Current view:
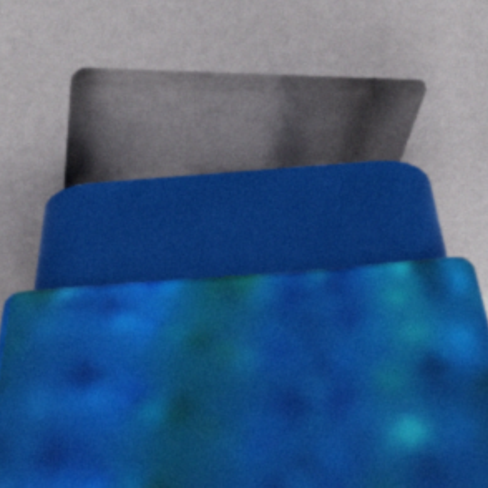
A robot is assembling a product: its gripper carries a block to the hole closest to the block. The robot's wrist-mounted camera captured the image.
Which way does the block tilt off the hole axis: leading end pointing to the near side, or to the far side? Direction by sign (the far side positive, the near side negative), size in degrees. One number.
-11

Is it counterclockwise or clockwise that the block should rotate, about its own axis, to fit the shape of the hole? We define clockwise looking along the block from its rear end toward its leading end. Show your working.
Across its leading end, its midline runs from (80, 283) to (414, 257)
Matched to the hole, that would run from (75, 257) to (402, 282)
So it's rolled about 17° counterclockwise
=> clockwise

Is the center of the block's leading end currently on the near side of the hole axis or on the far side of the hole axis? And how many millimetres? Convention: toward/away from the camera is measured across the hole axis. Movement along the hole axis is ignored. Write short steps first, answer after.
Leading end at (247, 270), hole at (232, 216)
Gap along the axis ≈ 12.6 mm
Pushed straight in, it lands at (230, 221)
Its miss has a component of 4.7 px to the far side
Scale that way ≈ 3.82 px/mm
Offset = 4.7 / 3.82 = 1.2 mm
=> 1.2 mm to the far side

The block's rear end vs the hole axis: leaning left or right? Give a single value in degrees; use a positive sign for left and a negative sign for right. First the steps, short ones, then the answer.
Leading end at (247, 270)
30 mm back along its center line: (256, 444)
If it were straight, that would be at (297, 418)
The difference has a component of 48.7 px left
At about 6.76 px/mm, that's 48.7 / 6.76 = 7.2 mm
Its rear end leans asin(7.2 / 30) = 14° that way, so its leading end points right
=> 14

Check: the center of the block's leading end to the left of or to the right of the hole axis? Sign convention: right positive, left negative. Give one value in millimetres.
-0.6

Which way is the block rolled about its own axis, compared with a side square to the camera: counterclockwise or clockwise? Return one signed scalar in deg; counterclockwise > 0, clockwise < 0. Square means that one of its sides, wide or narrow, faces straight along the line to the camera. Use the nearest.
3

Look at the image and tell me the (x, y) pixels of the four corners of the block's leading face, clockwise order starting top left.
(29, 185), (437, 154), (399, 329), (116, 350)

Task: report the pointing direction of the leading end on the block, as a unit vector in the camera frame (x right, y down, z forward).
[-0.06, -0.81, 0.58]
